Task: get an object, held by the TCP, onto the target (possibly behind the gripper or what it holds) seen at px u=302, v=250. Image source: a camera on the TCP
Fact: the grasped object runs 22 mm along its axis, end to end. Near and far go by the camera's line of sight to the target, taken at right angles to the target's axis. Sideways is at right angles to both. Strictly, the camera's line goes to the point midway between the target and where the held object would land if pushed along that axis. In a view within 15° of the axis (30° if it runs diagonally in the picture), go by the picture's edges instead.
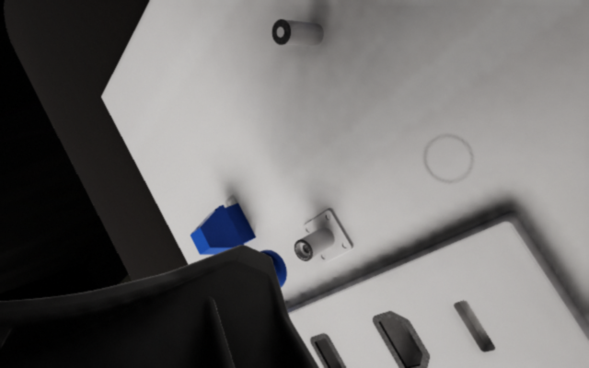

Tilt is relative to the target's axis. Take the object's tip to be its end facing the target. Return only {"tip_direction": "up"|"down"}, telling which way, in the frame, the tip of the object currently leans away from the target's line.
{"tip_direction": "down"}
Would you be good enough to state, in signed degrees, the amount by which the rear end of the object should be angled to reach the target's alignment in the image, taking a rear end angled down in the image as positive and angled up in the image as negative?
+4°
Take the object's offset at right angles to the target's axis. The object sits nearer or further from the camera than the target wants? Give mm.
Further, 5.3 mm.
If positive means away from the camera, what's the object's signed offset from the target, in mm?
+5.3 mm
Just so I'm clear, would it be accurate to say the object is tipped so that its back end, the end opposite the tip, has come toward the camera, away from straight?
Yes
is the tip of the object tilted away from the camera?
yes
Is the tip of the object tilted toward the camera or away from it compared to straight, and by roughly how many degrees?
Away from the camera, 13°
